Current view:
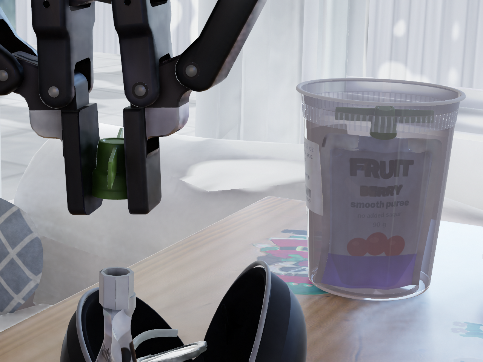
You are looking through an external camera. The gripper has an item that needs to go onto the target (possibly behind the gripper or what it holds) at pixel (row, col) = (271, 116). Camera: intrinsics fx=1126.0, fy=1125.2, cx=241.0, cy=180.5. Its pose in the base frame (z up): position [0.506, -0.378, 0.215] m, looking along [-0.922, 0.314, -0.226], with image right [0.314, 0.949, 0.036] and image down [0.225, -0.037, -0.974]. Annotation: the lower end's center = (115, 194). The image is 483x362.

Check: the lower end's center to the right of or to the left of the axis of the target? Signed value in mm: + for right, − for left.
-0.7
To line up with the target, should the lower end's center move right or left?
Right
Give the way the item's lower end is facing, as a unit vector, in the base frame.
[-0.01, -0.01, -1.00]
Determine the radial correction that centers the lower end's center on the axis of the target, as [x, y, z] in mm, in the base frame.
[3.0, 0.0, 0.0]
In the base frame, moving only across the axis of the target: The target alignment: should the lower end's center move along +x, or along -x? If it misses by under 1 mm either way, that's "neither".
+x
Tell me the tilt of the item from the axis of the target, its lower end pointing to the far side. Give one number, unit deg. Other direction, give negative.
1
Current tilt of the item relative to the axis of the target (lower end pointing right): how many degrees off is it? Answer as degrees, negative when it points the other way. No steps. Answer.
0
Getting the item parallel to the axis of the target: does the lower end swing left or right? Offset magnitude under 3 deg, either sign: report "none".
none
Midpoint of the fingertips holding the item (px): (115, 207)
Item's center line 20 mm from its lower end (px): (116, 140)
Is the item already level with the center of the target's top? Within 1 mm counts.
No
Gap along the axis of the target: 28.3 mm
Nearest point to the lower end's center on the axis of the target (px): (117, 196)
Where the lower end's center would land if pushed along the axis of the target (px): (114, 269)
